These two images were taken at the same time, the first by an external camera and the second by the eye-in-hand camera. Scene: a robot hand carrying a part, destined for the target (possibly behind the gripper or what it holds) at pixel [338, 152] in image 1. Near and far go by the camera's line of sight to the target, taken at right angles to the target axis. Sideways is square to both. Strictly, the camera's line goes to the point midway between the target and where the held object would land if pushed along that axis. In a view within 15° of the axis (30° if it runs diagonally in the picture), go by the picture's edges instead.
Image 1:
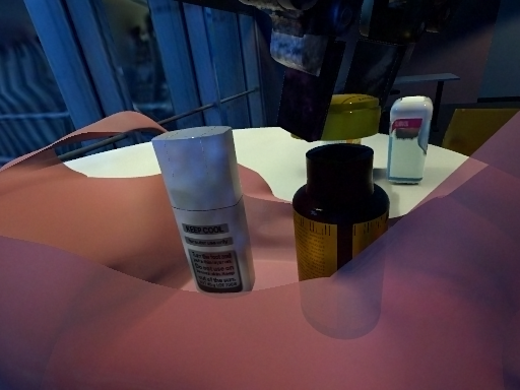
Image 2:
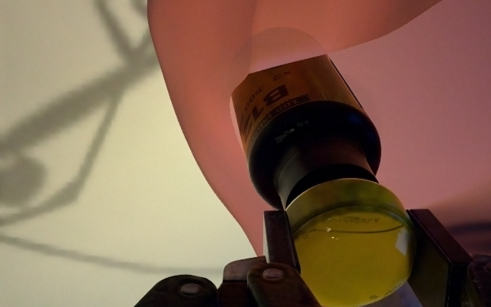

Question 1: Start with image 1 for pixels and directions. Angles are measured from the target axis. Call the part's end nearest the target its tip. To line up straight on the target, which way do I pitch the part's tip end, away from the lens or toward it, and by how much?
Away from the lens, 5°
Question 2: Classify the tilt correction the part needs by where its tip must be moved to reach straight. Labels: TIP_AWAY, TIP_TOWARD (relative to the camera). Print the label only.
TIP_AWAY
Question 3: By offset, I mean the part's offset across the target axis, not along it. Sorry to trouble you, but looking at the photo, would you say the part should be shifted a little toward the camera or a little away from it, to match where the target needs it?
toward
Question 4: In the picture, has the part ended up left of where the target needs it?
Yes
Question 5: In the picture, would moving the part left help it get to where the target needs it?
No
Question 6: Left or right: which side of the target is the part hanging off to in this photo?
left
